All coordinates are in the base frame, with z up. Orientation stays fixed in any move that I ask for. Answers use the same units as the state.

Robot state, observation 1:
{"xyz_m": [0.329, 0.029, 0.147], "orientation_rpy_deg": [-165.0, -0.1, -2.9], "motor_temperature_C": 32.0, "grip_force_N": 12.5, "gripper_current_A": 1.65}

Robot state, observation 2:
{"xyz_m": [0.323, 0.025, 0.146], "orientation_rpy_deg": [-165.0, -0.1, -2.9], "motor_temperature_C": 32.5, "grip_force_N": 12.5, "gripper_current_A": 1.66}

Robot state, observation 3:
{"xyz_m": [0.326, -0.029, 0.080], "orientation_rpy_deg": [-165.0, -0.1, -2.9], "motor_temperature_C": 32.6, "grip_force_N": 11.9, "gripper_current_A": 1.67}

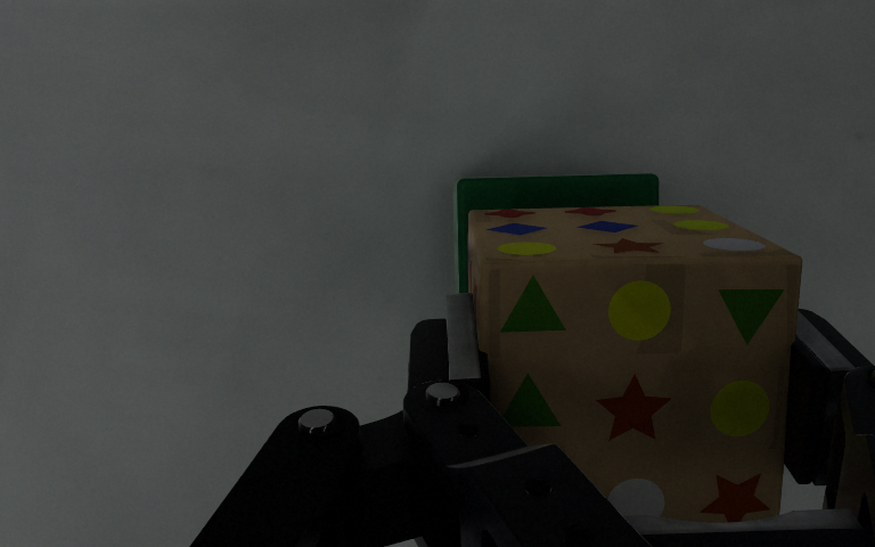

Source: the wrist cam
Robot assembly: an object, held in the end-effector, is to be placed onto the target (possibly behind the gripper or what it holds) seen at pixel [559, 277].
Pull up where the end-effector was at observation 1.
[0.329, 0.029, 0.147]

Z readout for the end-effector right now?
0.080 m

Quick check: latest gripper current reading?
1.67 A
